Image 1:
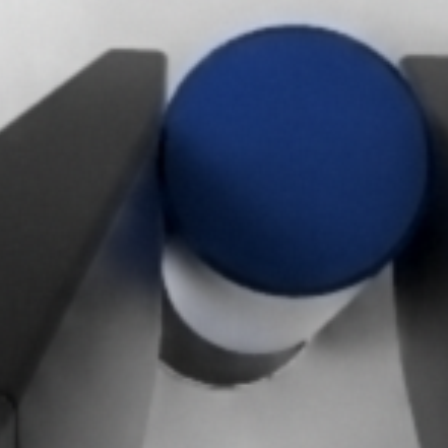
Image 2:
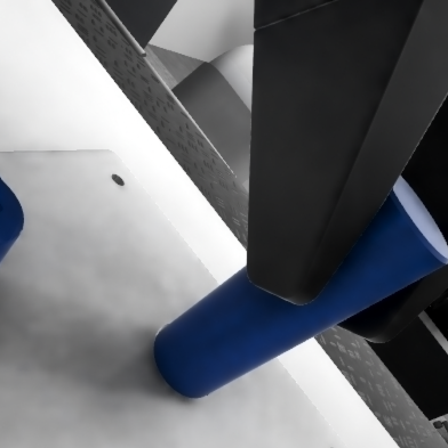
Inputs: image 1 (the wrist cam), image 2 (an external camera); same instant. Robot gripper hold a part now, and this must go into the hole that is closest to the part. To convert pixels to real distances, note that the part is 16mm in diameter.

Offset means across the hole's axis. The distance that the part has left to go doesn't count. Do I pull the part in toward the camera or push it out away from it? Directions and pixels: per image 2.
Push it out away from the camera, 4 mm.
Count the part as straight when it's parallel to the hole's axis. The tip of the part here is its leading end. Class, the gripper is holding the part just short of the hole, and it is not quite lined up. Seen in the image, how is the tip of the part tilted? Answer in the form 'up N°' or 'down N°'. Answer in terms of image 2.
up 1.7°
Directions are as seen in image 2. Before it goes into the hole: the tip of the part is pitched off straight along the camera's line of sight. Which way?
Away from the lens
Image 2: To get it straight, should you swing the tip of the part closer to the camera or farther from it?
closer
